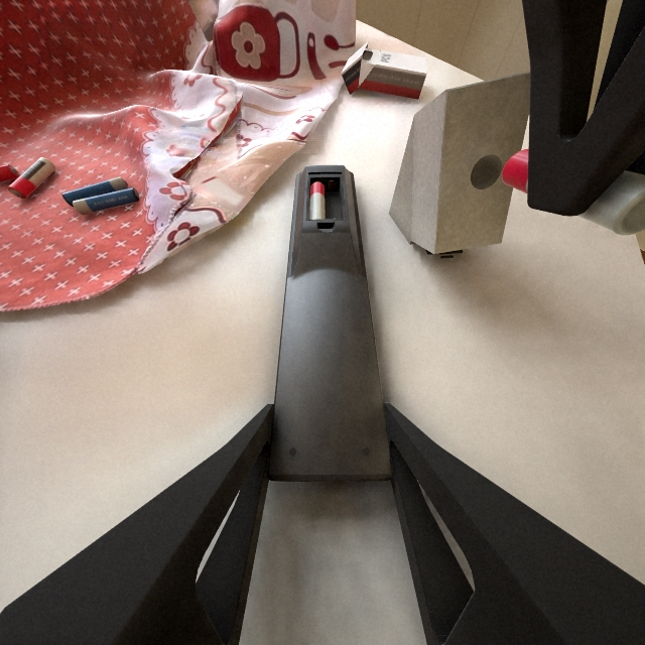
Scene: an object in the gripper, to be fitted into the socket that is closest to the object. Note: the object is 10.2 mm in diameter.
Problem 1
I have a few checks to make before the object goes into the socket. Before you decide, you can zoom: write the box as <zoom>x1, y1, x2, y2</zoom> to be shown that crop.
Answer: <zoom>410, 110, 570, 270</zoom>
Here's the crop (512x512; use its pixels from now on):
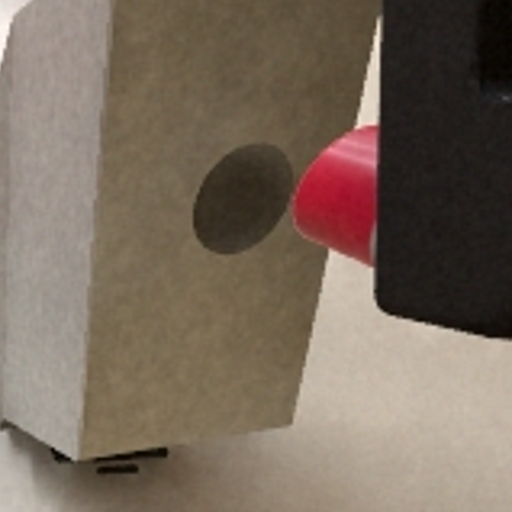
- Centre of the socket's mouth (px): (242, 200)
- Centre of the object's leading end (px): (338, 182)
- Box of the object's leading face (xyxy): [285, 123, 394, 236]
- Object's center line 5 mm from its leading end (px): (368, 192)
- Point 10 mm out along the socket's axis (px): (287, 196)
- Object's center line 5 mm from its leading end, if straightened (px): (374, 178)
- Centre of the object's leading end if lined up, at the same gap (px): (443, 182)
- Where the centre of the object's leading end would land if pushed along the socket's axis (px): (166, 200)
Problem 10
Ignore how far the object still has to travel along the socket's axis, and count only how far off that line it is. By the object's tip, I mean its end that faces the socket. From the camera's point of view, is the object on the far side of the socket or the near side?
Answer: The near side
